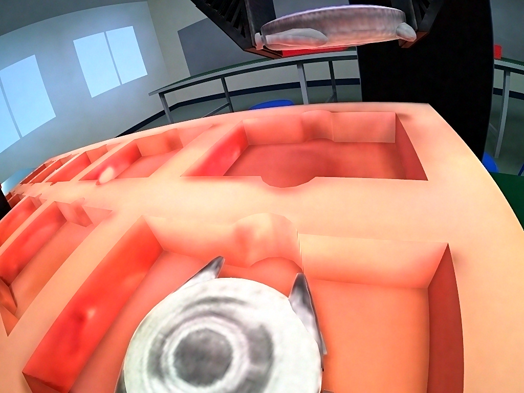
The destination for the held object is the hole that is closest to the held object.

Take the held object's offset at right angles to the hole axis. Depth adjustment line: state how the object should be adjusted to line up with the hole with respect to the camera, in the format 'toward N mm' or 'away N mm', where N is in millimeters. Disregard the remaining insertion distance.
away 11.7 mm

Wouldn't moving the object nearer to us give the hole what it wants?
No

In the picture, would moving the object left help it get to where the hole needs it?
Yes
